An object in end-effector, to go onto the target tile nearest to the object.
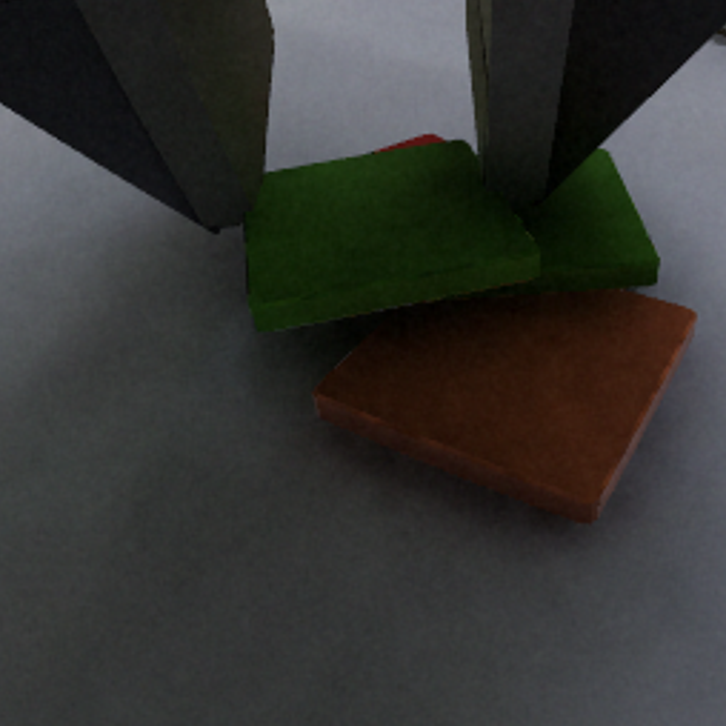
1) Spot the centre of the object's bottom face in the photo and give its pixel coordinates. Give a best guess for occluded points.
(376, 234)
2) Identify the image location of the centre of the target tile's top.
(513, 202)
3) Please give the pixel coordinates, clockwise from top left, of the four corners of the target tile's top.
(394, 157), (608, 146), (664, 262), (386, 280)
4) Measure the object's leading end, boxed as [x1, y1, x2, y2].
[246, 160, 542, 337]
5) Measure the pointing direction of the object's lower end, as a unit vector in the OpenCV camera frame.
[0.02, 0.82, 0.58]
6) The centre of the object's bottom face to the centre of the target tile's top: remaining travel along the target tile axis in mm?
0.3 mm
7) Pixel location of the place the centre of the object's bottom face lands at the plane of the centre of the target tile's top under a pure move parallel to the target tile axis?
(376, 237)
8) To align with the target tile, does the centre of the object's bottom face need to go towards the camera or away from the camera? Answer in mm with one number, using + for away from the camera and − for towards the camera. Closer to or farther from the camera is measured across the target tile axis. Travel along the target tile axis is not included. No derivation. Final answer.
5.2
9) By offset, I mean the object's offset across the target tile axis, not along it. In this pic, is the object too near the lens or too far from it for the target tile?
Too near
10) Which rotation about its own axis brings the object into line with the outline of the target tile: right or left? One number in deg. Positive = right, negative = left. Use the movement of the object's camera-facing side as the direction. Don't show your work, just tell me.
-12
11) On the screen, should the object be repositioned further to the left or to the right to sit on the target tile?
It should be repositioned further to the right.
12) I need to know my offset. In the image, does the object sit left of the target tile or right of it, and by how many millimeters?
Left of it, 14.2 mm
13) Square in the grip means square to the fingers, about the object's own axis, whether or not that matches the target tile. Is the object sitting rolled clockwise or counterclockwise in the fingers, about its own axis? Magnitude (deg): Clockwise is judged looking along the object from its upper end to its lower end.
Counterclockwise, 12°
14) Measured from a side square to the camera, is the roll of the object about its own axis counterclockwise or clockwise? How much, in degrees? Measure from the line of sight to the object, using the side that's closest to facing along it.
Counterclockwise, 6°
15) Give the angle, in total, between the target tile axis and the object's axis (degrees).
0°
